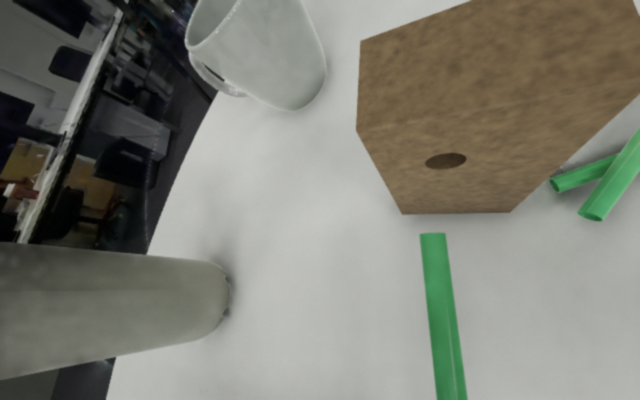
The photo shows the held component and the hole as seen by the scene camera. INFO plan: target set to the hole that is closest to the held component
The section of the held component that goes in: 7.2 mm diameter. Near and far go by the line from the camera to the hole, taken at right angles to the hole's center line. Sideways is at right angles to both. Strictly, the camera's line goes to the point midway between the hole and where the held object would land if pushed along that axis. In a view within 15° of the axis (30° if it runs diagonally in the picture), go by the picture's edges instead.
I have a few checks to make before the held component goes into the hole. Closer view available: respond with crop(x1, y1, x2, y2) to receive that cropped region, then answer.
crop(260, 110, 530, 380)
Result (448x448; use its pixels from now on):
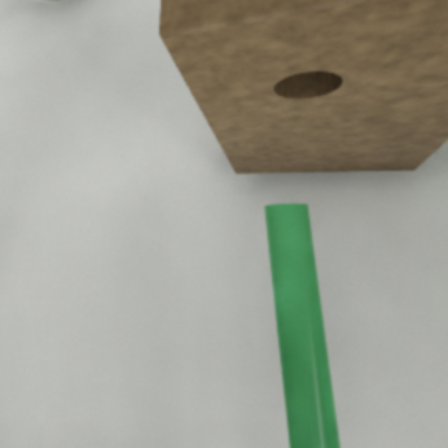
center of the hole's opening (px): (307, 86)
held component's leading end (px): (285, 205)
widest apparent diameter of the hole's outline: 70 px
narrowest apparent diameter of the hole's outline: 26 px
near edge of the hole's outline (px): (307, 72)
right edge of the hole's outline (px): (342, 82)
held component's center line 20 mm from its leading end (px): (300, 325)
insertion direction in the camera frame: [0.09, -0.95, 0.28]
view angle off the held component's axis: 84 degrees
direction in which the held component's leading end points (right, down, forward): [0.00, -0.97, 0.25]
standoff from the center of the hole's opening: 22 mm
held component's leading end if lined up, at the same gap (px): (315, 203)
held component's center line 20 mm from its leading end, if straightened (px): (291, 325)
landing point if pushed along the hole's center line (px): (279, 94)

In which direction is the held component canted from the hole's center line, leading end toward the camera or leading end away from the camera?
toward

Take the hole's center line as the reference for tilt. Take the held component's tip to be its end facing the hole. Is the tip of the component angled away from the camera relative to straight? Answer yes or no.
no

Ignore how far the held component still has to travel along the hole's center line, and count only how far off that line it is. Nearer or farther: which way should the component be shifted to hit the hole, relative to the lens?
Nearer

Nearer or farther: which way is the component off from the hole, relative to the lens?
Farther

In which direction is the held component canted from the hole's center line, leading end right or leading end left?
left
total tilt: 5 degrees
